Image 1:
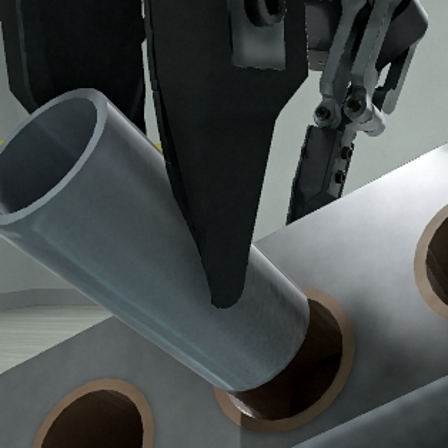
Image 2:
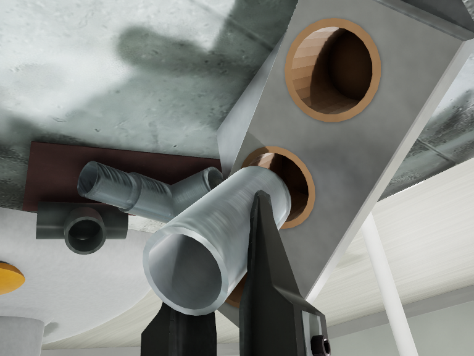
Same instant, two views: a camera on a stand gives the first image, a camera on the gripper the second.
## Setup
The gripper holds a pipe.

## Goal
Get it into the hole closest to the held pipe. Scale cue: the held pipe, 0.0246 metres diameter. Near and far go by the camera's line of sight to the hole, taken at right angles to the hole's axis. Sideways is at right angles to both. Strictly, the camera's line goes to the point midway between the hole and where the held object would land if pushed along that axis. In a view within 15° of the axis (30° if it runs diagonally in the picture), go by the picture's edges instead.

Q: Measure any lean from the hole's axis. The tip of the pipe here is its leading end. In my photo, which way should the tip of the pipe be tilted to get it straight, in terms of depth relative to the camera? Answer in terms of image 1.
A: Away from the camera

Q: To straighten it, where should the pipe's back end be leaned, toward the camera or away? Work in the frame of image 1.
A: It should be leaned toward the camera.

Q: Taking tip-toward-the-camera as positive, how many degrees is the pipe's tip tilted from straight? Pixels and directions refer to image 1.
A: 10 degrees
